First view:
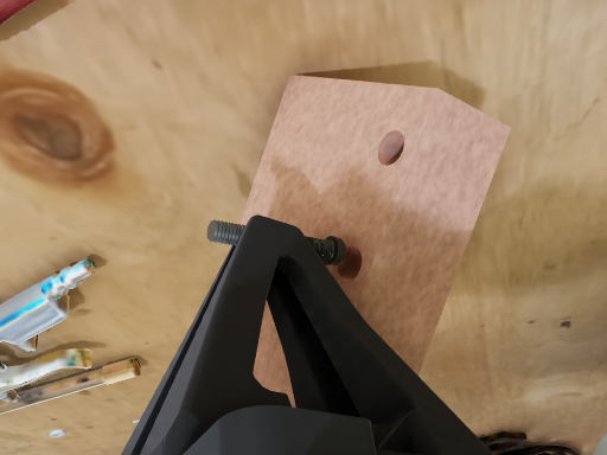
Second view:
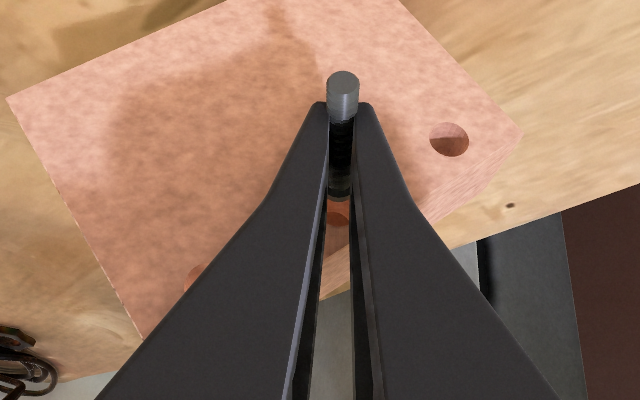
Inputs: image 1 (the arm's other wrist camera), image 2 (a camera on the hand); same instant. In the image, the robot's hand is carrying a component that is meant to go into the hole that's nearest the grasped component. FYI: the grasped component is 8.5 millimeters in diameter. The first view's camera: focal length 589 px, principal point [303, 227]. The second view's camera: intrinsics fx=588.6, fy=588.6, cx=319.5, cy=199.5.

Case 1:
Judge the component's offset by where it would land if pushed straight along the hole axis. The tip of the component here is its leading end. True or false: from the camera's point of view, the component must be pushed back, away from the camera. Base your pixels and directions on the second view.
False
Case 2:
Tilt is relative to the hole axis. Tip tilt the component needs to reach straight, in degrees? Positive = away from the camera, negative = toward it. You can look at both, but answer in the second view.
-2°
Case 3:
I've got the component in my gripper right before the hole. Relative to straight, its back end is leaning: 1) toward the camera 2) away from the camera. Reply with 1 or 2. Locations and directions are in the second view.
1
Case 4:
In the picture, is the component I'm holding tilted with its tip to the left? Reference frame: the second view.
No
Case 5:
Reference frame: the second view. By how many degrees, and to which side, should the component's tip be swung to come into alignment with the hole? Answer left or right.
5 degrees, left
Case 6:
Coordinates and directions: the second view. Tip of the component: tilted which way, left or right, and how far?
5° to the right
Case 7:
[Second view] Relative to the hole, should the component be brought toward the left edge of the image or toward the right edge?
It should be brought toward the right edge.
